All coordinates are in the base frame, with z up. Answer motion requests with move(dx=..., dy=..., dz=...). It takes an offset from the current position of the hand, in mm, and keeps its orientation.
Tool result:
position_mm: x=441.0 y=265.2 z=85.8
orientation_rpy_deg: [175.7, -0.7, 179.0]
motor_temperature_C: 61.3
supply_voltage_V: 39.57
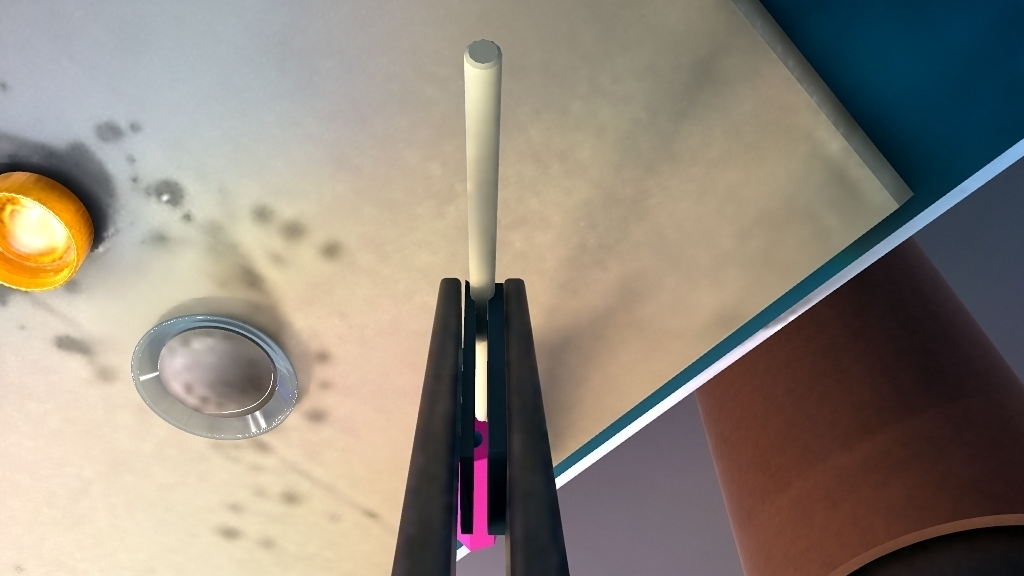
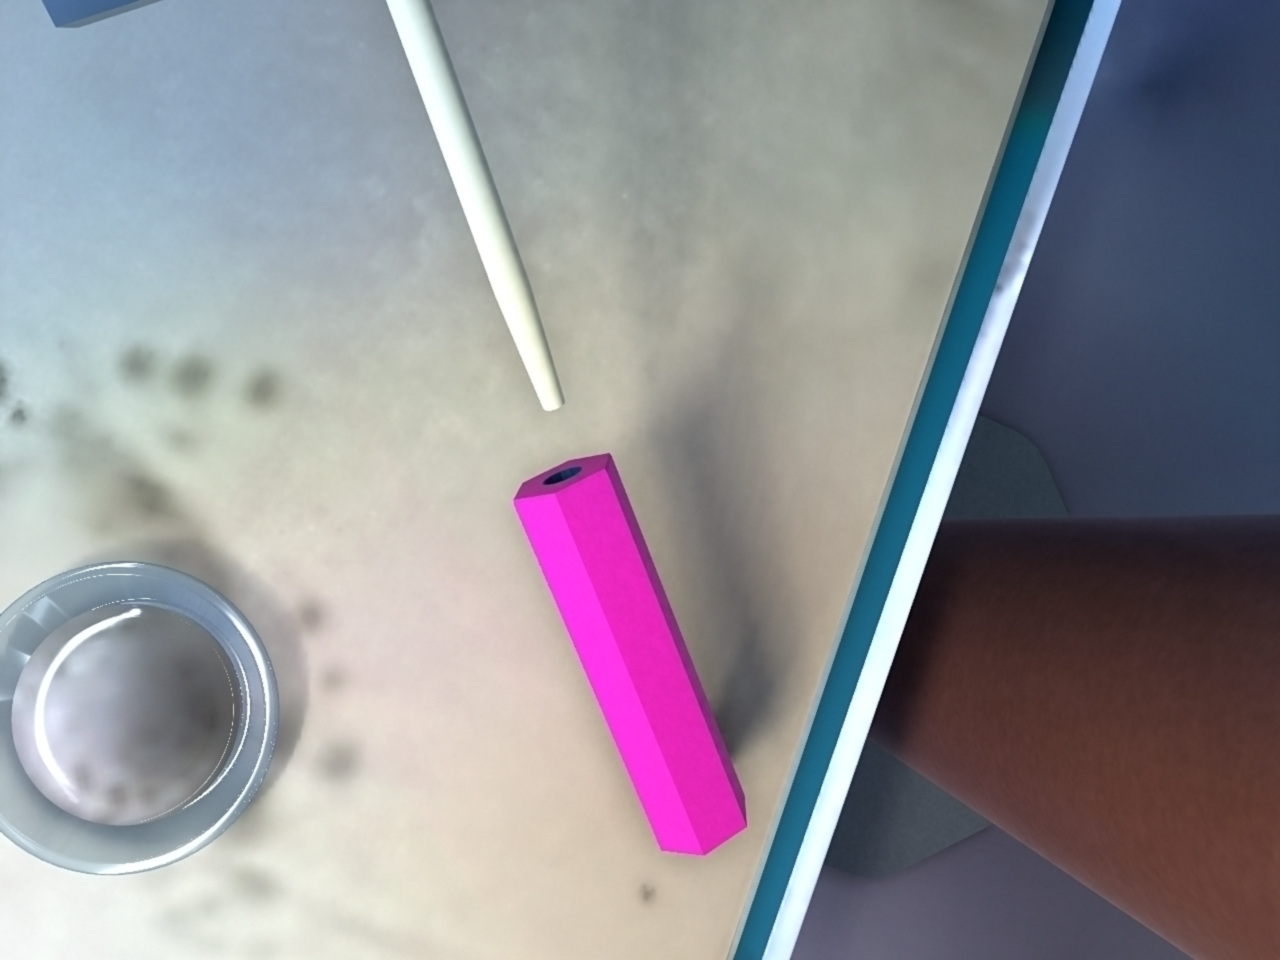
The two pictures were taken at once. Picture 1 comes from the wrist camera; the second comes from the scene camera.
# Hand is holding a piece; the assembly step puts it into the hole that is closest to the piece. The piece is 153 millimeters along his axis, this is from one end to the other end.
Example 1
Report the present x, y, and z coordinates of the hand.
x=441.0 y=265.2 z=85.8

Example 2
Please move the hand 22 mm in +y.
move(dx=0.0, dy=22.0, dz=0.0)
